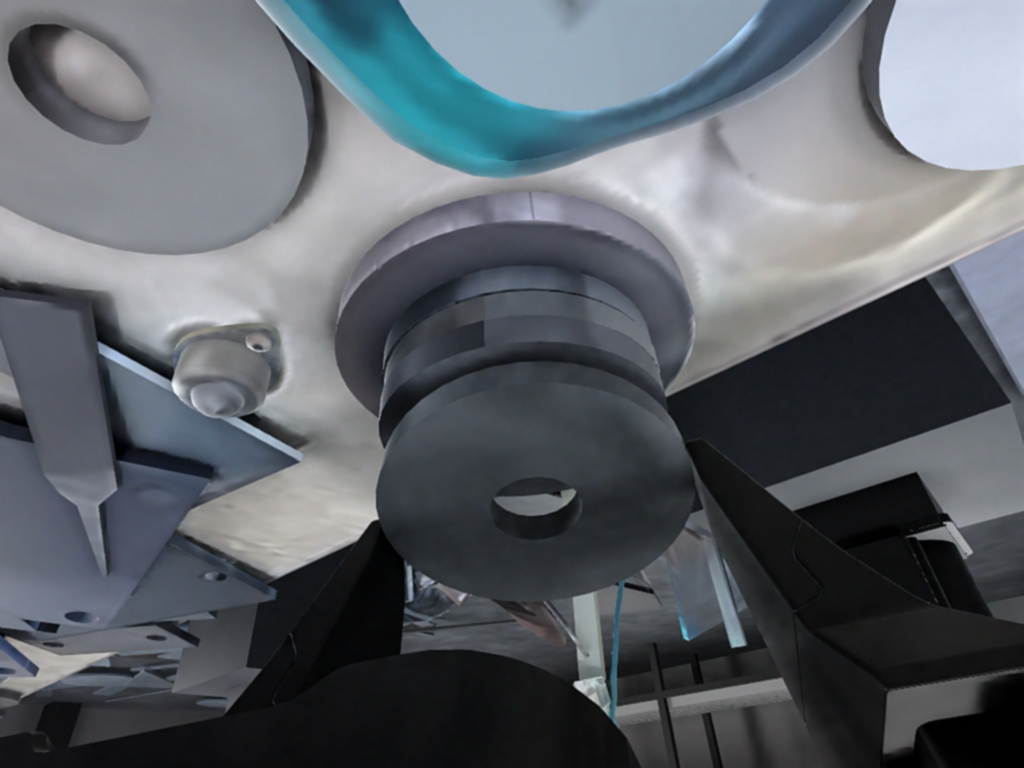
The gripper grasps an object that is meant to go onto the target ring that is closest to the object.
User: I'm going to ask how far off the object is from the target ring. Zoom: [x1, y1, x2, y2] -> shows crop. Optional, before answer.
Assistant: [290, 70, 840, 620]
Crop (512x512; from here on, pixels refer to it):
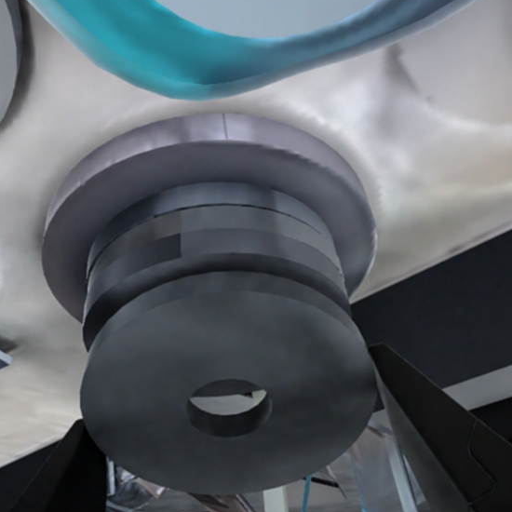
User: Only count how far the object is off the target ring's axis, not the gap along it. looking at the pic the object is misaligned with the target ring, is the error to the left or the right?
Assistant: to the right
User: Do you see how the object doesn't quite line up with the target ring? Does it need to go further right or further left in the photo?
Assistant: It needs to go further left.
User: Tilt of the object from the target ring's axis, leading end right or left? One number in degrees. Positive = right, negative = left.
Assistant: +0.6
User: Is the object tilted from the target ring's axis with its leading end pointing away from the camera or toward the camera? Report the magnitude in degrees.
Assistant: Away, 17.2°
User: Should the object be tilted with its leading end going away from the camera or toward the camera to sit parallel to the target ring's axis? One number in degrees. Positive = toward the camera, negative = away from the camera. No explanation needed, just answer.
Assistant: +17.2
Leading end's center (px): (227, 387)
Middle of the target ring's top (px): (218, 338)
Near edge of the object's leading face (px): (217, 271)
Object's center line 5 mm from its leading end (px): (228, 401)
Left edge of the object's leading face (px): (87, 398)
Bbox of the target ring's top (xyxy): [83, 252, 352, 396]
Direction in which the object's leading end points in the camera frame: [-0.03, -0.60, 0.80]
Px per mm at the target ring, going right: 3.6
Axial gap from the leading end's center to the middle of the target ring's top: 15 mm
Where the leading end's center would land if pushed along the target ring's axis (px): (222, 338)
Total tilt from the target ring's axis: 17.2°
